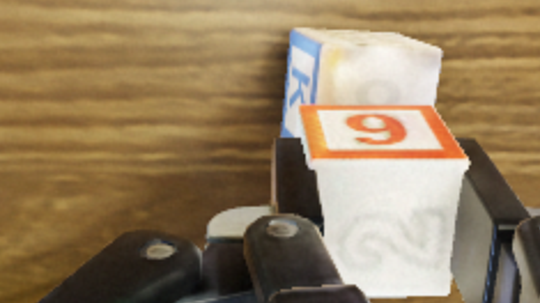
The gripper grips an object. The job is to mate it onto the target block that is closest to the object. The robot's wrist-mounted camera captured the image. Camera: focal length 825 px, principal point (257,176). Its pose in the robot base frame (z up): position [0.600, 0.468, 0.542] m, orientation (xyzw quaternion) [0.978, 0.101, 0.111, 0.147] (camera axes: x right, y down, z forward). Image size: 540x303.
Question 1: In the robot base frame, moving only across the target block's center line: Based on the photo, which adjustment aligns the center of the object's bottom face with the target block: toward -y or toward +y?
+y

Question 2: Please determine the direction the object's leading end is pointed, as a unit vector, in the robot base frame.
[0.12, 0.16, -0.98]

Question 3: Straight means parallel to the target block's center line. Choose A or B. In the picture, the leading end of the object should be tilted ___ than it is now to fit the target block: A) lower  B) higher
A

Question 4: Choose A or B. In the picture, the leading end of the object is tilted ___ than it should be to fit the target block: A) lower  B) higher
B

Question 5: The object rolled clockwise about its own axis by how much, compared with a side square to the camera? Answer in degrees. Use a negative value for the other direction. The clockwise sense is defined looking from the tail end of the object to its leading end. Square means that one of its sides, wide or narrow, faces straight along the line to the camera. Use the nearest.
21.7

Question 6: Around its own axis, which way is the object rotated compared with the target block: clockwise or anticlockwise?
Anticlockwise

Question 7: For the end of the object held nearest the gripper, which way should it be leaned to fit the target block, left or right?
right

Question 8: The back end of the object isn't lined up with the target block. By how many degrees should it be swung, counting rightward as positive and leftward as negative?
+8.8°

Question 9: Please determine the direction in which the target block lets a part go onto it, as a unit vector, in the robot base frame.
[0.00, 0.00, -1.00]

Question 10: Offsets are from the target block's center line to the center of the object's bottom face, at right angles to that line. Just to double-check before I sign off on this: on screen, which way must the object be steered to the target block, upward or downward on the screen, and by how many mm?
Upward, 11.3 mm

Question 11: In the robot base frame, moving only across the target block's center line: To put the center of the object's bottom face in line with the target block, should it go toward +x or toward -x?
+x
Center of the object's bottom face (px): (359,167)
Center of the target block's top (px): (375,109)
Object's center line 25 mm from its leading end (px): (377,221)
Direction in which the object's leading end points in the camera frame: [-0.03, -0.43, 0.90]
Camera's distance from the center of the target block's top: 18.8 cm
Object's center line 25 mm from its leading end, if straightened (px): (398,205)
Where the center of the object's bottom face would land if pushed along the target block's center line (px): (350,158)
